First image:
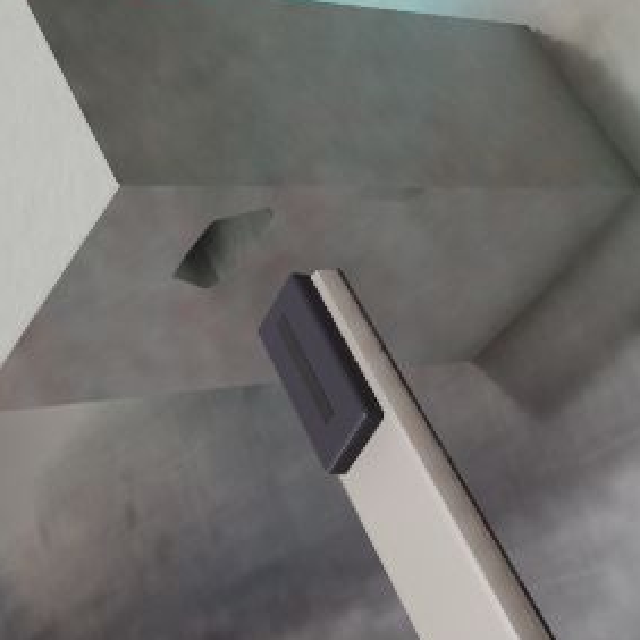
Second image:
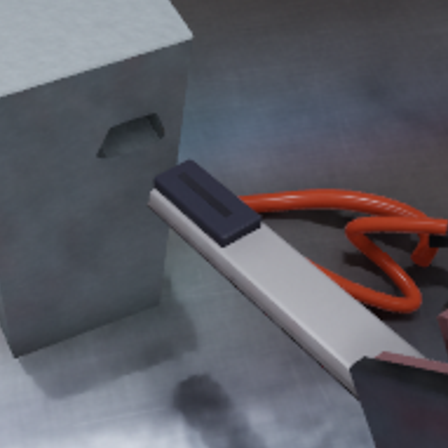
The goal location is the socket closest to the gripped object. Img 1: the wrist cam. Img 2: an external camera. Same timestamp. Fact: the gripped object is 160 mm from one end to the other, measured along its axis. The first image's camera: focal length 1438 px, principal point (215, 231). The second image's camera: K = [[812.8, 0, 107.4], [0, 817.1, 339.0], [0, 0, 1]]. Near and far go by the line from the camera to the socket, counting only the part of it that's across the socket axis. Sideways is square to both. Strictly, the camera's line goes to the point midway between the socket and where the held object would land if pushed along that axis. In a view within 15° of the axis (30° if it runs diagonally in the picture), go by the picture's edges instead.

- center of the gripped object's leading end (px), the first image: (296, 305)
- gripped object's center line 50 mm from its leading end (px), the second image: (306, 298)
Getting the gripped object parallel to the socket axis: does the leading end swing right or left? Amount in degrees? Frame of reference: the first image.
left, 1°
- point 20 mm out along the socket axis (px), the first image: (277, 358)
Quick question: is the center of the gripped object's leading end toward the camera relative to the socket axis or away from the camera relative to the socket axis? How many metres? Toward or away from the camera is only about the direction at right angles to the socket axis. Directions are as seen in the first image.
toward, 0.0003 m
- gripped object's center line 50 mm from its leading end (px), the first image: (443, 586)
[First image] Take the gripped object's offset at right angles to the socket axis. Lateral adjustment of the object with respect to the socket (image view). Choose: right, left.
Left
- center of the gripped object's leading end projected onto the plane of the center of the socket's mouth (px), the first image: (254, 229)
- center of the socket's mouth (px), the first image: (219, 249)
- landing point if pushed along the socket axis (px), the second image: (147, 141)
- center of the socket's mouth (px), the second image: (131, 136)
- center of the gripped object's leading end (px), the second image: (170, 180)
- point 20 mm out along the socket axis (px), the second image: (165, 193)
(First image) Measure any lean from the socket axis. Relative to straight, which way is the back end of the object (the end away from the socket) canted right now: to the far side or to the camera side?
Camera side
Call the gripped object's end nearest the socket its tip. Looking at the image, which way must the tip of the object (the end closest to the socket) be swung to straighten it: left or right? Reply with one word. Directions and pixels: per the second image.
right
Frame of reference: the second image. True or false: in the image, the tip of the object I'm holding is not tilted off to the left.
False
